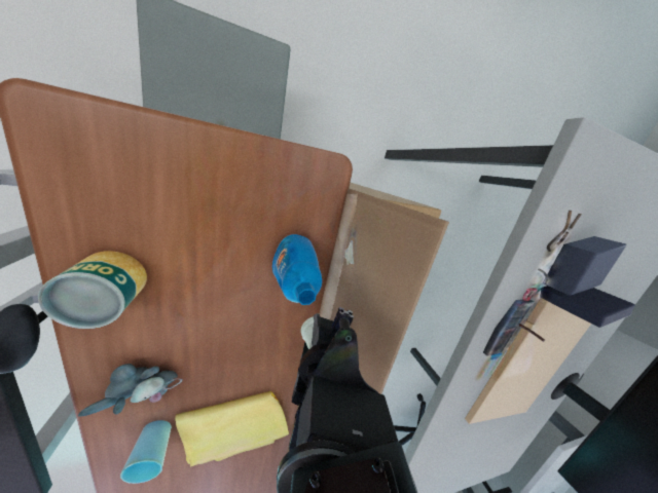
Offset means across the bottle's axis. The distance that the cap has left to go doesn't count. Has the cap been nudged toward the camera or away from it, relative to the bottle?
Away from it

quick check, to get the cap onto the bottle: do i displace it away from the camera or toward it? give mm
toward the camera, 13.4 mm

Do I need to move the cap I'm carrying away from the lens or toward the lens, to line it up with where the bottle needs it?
I need to move it toward the lens.
